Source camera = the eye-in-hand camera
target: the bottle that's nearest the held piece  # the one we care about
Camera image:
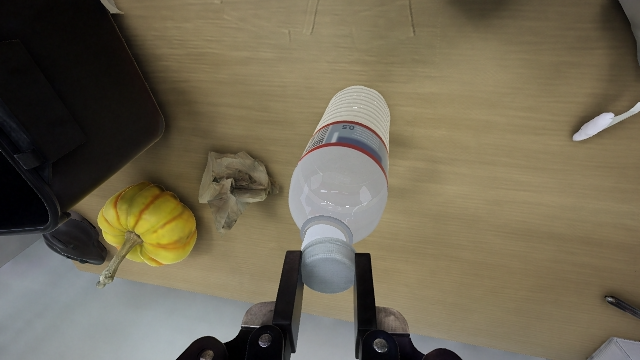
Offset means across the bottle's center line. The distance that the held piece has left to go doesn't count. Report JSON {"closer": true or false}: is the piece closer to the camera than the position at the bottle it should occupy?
{"closer": true}
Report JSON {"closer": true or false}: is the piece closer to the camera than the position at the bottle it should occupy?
{"closer": true}
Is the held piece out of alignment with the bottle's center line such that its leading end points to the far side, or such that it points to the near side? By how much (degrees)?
2° to the far side
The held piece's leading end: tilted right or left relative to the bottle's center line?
left
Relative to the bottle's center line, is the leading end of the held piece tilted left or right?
left
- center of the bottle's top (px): x=322, y=252
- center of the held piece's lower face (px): x=329, y=257
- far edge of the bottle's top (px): x=318, y=266
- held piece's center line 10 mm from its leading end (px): x=328, y=274
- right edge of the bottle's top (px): x=343, y=258
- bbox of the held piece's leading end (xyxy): [300, 236, 357, 276]
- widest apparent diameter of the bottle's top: 43 px
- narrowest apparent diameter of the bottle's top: 29 px
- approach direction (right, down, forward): [0.20, -0.55, 0.81]
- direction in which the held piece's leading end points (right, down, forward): [0.07, -0.54, 0.84]
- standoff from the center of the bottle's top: 4.8 mm
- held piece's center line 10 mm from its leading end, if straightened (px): x=325, y=274
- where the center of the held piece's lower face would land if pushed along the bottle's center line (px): x=330, y=250
